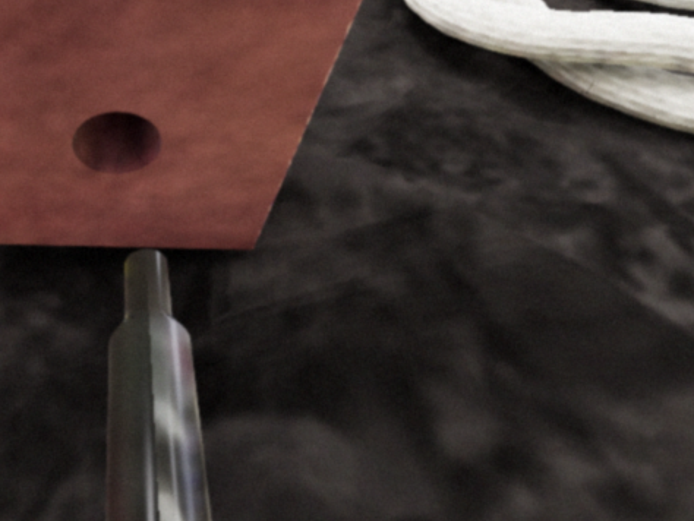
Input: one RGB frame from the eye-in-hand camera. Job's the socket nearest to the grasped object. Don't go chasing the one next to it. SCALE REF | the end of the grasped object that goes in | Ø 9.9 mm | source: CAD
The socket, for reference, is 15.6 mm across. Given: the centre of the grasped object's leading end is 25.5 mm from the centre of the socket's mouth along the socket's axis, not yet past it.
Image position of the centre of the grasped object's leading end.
(145,263)
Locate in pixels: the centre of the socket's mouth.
(117,144)
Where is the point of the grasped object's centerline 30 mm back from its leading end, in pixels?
(157,492)
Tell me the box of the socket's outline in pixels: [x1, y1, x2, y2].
[72, 111, 161, 173]
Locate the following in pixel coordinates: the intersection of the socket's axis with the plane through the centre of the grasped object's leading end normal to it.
(119,271)
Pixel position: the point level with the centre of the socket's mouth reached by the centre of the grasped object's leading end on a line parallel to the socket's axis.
(138,136)
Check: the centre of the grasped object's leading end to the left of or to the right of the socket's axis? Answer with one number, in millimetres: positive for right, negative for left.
+3.8
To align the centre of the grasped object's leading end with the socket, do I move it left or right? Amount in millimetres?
left, 3.8 mm
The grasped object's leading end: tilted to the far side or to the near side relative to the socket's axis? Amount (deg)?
far side, 11°
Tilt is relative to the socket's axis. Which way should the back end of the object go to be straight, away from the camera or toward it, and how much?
Away from the camera, 11 degrees.
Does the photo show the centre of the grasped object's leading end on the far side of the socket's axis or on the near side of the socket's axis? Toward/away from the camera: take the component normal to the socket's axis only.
near side
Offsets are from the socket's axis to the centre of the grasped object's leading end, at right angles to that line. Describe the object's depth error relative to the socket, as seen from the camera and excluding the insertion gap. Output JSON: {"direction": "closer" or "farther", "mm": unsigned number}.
{"direction": "closer", "mm": 1.8}
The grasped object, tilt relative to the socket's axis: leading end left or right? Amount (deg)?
right, 1°
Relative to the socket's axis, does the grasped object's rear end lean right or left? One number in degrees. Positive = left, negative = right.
+1
